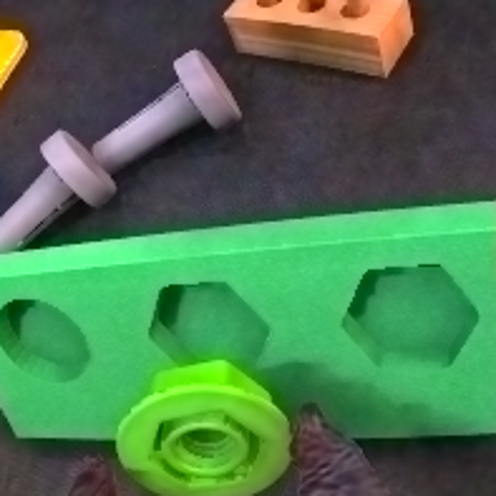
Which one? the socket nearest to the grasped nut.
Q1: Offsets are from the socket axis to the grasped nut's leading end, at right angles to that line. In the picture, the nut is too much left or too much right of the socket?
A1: Too much right
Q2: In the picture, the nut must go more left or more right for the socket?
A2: More left
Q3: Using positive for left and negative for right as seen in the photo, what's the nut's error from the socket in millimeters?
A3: -6 mm
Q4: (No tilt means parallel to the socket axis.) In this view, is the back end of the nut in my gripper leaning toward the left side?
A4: No
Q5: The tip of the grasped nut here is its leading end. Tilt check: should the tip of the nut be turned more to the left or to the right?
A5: right
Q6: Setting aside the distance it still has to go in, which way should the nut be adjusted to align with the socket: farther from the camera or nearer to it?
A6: Farther
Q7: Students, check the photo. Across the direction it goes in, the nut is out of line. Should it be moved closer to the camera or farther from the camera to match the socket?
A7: Farther
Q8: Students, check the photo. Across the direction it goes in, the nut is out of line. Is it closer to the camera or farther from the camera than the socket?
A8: Closer
